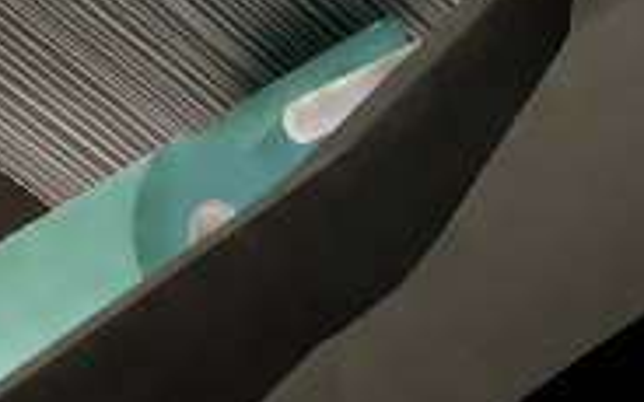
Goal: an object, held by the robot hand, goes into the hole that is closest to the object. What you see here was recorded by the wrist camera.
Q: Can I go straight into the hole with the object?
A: Not yet. Swing the object's rear end 2.6 degrees up in the image and 10.7 degrees away from the camera, pivoting on its leading end. Move the object 6.0 mm down in the image and 6.3 mm toward the camera. Then guide it straight in.
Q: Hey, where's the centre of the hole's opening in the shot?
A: (217, 234)
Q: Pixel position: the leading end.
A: (298, 121)
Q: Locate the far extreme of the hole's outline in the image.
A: (236, 223)
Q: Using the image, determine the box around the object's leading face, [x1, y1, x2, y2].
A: [280, 100, 315, 143]
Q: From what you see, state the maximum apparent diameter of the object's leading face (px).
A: 43
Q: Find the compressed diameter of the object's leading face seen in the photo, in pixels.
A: 34
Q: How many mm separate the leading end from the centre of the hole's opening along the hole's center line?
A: 10.2 mm
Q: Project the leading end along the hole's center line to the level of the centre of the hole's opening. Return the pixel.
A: (236, 155)
